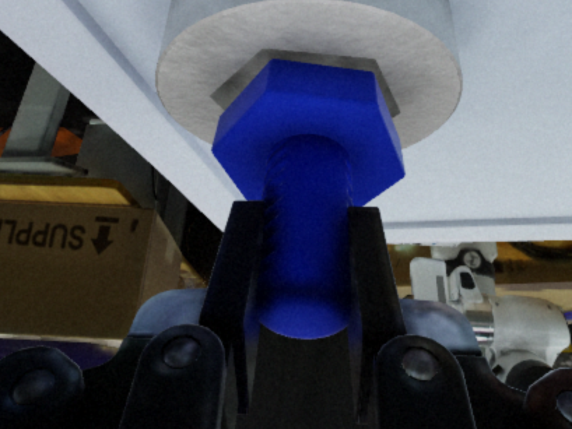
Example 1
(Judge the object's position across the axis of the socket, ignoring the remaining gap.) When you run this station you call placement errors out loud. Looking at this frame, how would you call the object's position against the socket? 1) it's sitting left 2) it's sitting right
2

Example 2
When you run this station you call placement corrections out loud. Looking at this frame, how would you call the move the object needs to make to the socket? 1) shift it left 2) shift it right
1

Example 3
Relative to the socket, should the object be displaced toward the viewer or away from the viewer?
Away from the viewer

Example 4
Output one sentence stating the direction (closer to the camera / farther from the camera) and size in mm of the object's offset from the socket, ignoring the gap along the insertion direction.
The object is 2.7 mm closer to the camera.

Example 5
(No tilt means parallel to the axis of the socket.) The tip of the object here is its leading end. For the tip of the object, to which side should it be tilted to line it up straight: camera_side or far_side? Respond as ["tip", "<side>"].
["tip", "camera_side"]
